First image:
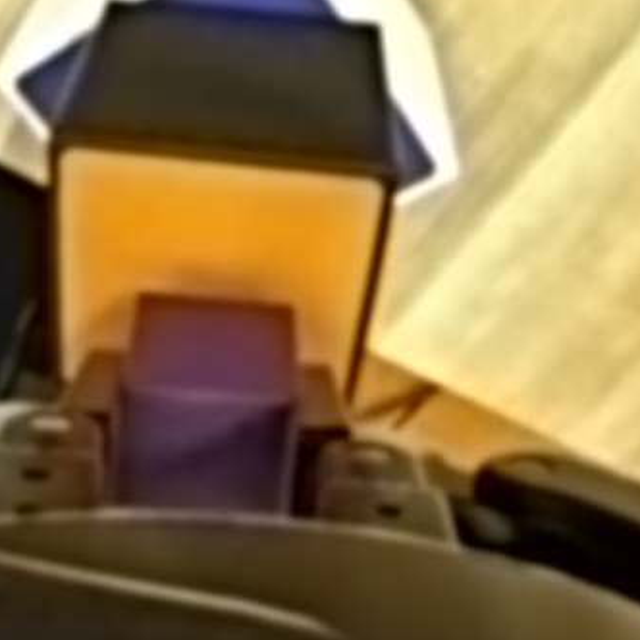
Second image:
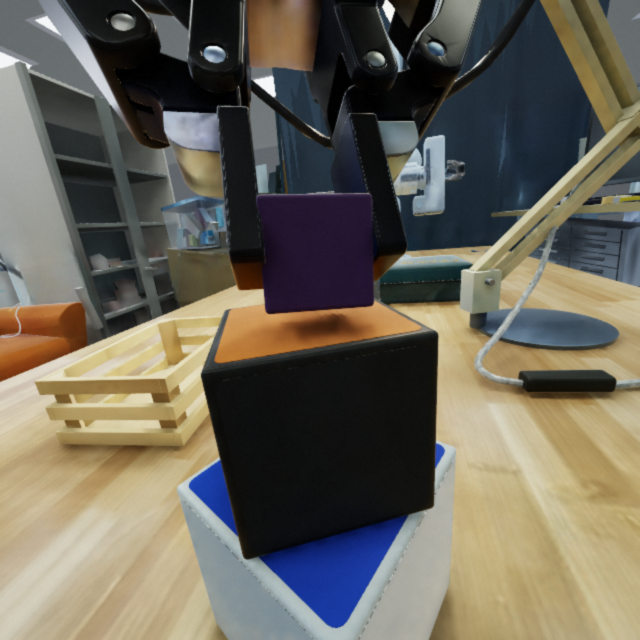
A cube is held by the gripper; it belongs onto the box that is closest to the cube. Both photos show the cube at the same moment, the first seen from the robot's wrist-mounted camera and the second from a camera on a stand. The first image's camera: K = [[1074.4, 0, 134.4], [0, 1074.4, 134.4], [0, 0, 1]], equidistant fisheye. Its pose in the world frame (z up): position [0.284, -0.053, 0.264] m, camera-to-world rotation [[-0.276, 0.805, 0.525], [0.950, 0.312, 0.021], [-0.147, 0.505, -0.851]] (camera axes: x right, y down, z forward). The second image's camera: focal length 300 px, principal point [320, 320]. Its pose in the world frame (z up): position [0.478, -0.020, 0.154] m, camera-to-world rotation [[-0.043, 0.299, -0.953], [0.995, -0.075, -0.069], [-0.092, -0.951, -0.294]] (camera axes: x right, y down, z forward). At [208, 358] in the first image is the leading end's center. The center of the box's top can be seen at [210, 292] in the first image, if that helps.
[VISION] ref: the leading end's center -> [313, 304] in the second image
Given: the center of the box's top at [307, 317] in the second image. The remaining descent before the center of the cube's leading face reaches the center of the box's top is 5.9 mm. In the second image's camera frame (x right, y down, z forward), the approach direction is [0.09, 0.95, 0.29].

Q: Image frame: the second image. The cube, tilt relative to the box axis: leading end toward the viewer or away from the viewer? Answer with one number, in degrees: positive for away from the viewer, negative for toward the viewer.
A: -6.6

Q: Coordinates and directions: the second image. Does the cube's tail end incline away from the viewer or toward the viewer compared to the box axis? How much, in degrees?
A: away, 6.6°

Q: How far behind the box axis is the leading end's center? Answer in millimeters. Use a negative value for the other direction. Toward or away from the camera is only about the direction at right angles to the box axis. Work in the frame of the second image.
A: -9

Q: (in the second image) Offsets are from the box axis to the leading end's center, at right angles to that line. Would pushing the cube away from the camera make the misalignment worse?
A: No

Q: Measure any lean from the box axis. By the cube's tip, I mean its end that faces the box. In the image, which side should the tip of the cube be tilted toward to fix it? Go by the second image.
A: Right

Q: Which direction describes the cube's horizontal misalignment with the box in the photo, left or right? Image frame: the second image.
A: Right

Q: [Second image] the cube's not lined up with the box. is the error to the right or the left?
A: to the right

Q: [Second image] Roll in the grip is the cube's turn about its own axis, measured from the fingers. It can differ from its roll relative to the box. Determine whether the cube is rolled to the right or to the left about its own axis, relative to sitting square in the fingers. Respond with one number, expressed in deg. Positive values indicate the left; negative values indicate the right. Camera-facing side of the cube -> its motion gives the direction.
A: 2.1

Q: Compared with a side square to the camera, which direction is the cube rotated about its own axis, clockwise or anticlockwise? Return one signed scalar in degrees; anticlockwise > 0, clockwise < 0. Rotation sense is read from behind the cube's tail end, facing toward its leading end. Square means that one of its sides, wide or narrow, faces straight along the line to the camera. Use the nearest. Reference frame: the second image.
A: 8.3

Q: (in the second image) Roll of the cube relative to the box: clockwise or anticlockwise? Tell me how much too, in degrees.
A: clockwise, 1.6°
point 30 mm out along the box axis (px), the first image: [190, 425]
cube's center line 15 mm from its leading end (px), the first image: [205, 417]
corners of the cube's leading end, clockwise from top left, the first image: [136, 286], [296, 301], [273, 424], [125, 410]
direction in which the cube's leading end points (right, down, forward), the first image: [0.08, -0.42, 0.91]
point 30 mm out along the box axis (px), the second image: [295, 211]
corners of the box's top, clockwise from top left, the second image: [223, 308], [362, 289], [441, 330], [198, 371]
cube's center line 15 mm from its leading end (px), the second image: [310, 246]
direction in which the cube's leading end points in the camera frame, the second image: [0.05, 0.98, 0.18]
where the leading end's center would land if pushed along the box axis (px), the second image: [315, 325]
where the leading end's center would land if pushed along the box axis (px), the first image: [211, 335]
